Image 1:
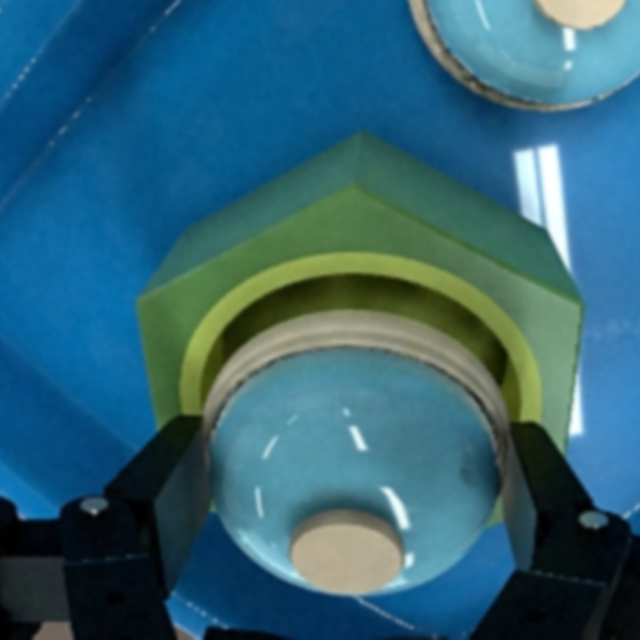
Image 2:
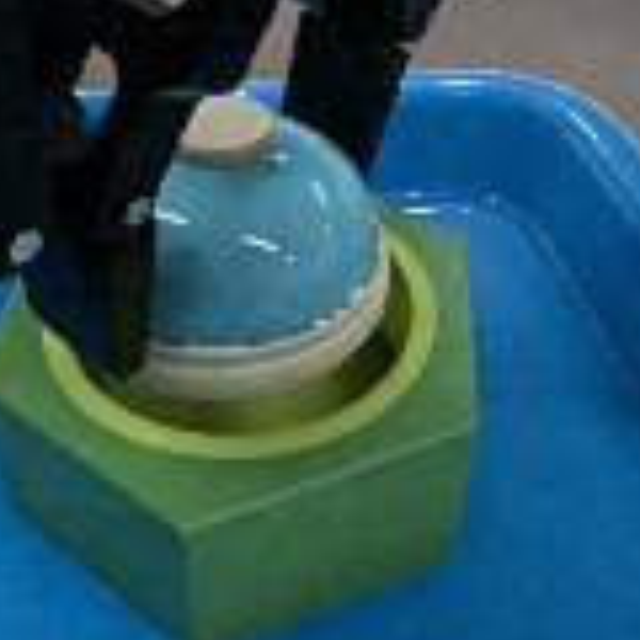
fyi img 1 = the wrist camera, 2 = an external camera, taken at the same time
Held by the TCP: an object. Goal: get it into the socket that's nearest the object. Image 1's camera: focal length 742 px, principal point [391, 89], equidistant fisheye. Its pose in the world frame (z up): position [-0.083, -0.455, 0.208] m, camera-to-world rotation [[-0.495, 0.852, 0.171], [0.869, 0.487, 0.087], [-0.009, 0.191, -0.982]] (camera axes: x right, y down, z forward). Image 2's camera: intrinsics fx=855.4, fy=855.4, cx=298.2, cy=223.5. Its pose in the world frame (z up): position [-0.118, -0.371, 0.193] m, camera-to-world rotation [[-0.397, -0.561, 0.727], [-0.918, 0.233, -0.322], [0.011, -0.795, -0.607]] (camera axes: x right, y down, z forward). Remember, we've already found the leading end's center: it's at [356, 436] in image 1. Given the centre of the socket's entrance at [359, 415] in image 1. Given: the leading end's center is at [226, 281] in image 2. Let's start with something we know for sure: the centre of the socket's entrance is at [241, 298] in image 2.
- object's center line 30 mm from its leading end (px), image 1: [348, 528]
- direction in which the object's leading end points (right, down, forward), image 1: [0.01, -0.19, 0.98]
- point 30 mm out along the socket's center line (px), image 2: [236, 178]
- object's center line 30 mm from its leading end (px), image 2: [220, 161]
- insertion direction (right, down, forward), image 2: [-0.01, 0.79, 0.61]
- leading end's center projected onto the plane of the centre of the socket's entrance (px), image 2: [226, 287]
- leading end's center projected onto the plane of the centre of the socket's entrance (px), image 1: [357, 431]
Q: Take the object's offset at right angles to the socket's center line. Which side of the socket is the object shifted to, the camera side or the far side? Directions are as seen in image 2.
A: The far side, 3.4 mm.
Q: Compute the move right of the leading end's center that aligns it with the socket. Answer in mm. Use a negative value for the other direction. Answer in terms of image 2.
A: 3.0
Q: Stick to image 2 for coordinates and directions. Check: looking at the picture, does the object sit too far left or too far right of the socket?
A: Too far left
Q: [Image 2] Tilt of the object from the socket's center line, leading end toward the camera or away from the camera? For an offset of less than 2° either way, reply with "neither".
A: neither
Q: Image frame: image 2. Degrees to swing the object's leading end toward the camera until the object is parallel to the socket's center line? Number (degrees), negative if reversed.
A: 0
